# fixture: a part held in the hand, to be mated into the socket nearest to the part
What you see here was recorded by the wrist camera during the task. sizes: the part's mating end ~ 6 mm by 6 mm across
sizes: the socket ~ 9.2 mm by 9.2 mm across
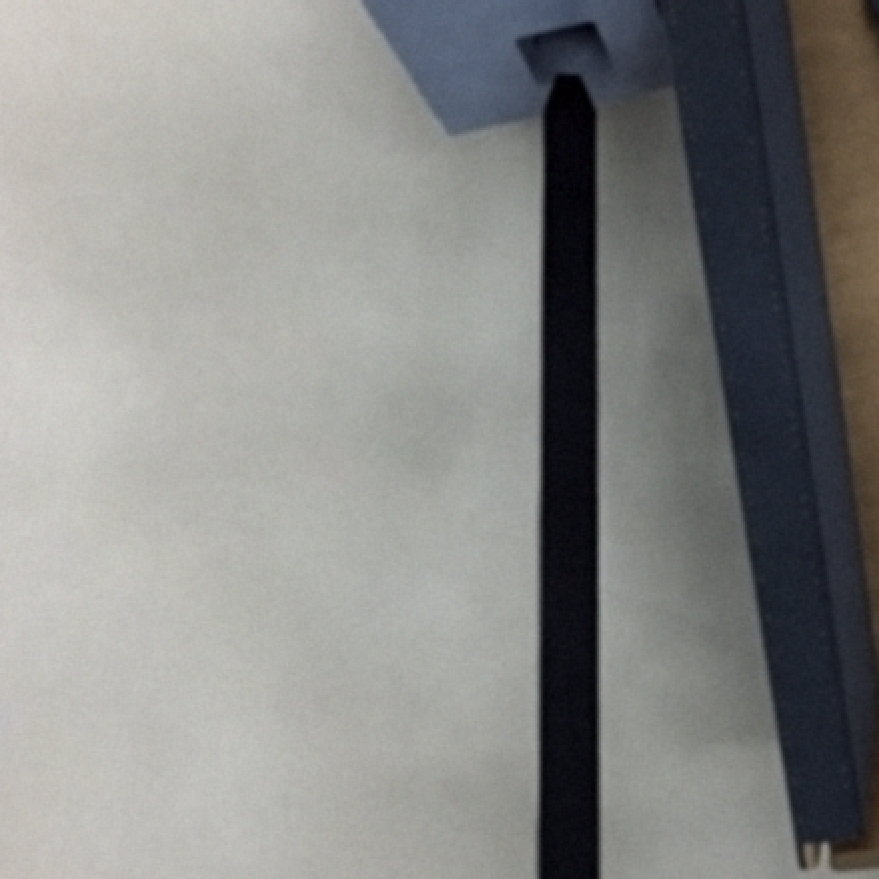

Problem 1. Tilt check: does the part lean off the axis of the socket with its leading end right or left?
right

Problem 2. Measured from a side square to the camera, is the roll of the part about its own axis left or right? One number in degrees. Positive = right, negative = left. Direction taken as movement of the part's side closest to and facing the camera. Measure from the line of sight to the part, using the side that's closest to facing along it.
5

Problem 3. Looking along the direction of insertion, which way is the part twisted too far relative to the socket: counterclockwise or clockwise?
clockwise

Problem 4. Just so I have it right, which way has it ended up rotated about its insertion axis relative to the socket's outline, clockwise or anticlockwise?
Clockwise

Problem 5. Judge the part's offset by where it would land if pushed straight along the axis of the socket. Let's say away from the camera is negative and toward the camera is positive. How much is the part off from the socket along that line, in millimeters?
-2.4 mm

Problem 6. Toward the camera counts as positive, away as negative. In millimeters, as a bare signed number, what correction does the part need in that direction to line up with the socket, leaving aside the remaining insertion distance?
2.4

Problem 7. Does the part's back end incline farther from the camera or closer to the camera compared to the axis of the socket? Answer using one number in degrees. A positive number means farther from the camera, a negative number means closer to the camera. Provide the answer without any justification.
-6

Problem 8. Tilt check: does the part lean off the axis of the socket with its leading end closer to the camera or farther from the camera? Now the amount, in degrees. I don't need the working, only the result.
farther, 6°
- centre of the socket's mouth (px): (564, 54)
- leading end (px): (567, 80)
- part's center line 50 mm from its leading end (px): (566, 485)
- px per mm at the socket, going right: 9.0
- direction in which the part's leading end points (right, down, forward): [-0.01, -0.96, 0.28]
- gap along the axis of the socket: 1.6 mm
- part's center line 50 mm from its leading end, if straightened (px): (599, 503)
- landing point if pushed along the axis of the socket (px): (566, 67)
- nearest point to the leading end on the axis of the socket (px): (565, 67)
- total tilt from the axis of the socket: 7°
